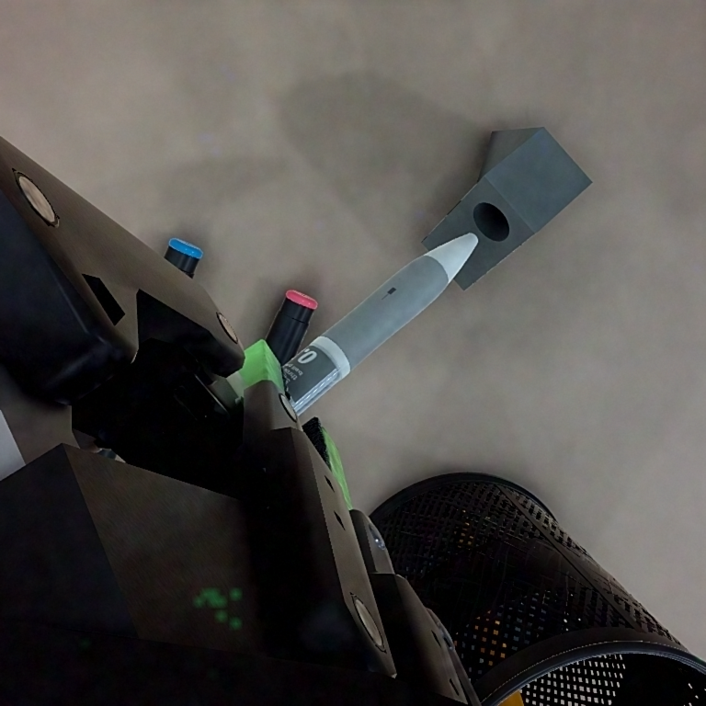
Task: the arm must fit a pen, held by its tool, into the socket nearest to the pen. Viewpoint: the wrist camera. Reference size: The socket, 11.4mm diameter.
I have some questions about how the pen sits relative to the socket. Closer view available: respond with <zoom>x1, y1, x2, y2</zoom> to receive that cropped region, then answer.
<zoom>360, 170, 560, 370</zoom>
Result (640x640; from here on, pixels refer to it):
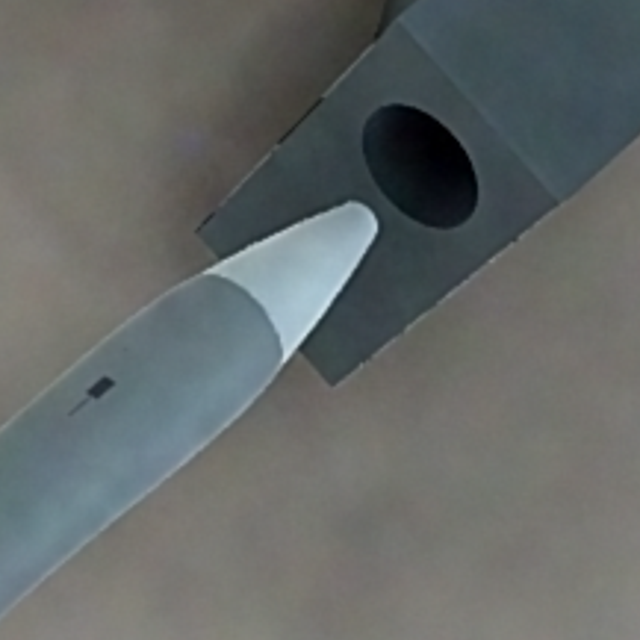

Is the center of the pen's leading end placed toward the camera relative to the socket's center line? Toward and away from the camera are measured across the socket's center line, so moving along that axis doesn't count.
No

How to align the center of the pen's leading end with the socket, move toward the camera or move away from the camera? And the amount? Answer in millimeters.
Toward, 3 mm

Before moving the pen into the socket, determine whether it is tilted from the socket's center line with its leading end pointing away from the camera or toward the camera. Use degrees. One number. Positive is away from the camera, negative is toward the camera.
0
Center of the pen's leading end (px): (362,218)
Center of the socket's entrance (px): (419,167)
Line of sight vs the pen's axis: 54°
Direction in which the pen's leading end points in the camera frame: [0.69, -0.59, 0.42]
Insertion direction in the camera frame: [0.69, -0.59, 0.42]
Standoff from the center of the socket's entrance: 5 mm
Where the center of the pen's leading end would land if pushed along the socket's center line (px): (402,184)
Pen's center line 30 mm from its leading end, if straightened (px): (110,434)
